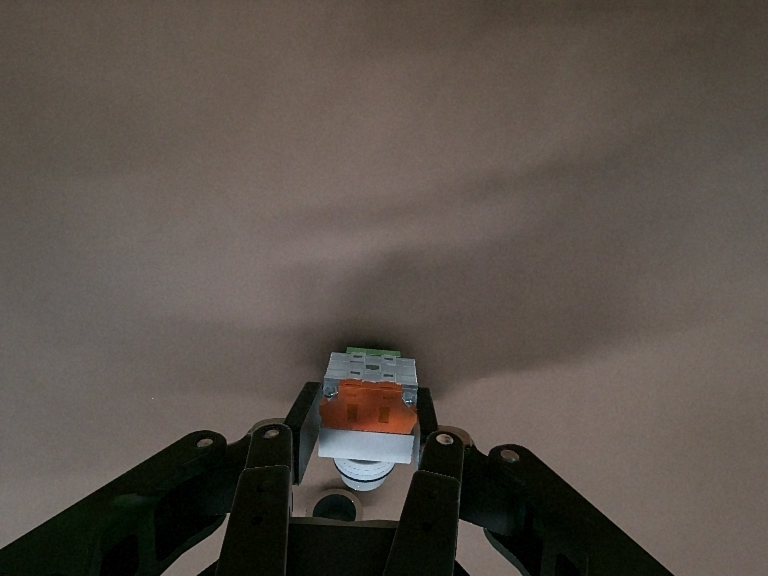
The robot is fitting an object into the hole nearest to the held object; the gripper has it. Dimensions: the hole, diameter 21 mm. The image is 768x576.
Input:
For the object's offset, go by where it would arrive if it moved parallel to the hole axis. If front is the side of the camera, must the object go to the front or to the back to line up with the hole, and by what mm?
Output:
To the back, 4 mm.
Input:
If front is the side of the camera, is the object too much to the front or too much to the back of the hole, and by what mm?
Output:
Too much to the front, 4 mm.
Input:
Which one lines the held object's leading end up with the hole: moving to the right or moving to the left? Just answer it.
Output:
Left
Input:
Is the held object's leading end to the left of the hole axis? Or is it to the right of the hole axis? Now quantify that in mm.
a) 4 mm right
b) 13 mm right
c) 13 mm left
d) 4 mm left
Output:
b
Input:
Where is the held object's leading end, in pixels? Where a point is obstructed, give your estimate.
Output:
(363, 471)
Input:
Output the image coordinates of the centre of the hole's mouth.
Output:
(334, 513)
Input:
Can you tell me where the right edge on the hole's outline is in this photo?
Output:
(356, 513)
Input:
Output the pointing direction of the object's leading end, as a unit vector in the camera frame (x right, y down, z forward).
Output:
[-0.08, 0.93, 0.36]
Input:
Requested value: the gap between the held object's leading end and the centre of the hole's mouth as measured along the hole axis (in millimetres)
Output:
32
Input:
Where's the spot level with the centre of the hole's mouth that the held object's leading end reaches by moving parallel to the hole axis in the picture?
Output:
(359, 521)
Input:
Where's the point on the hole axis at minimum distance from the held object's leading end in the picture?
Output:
(336, 463)
